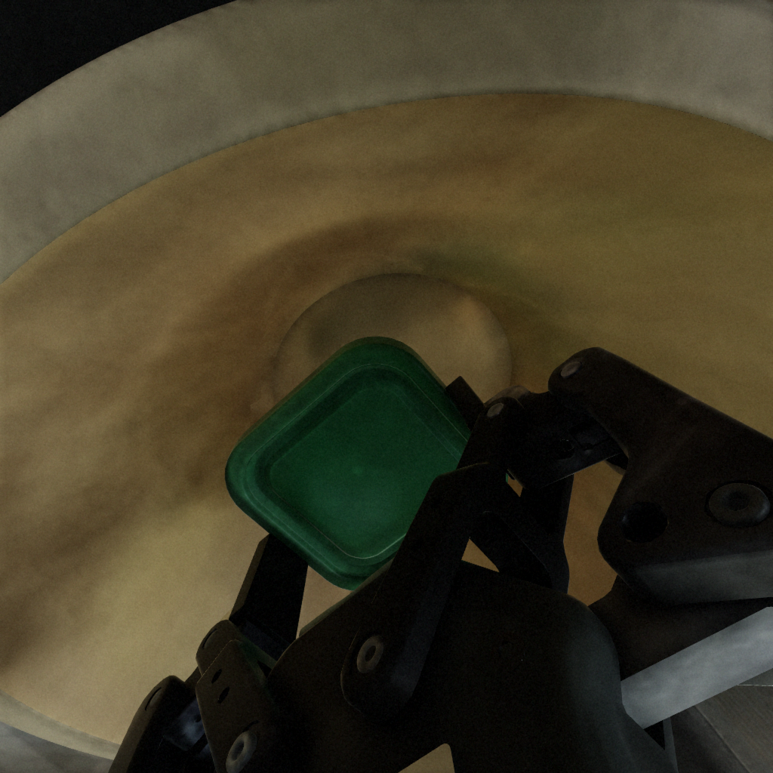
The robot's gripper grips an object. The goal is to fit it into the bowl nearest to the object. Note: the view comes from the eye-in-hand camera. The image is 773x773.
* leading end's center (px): [368, 468]
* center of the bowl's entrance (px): [422, 487]
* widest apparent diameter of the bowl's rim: 588 px
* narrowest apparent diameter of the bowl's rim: 431 px
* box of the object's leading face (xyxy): [207, 311, 522, 590]
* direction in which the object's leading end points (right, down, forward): [-0.04, -0.34, 0.94]
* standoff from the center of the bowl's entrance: 14.6 mm
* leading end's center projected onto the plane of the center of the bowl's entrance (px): [368, 442]
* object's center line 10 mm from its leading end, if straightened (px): [369, 489]

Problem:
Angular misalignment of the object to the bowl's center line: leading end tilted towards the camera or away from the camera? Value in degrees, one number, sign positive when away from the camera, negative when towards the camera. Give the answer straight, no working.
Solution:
15

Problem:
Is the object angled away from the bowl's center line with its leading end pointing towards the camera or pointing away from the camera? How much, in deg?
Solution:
away, 15°

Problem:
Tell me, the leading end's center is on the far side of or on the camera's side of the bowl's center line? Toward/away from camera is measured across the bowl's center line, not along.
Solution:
camera's side

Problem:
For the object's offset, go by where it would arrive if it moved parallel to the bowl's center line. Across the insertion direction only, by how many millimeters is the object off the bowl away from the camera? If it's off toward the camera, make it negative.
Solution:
-29.6 mm

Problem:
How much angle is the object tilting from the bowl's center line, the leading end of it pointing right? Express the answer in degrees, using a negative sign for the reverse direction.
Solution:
-1
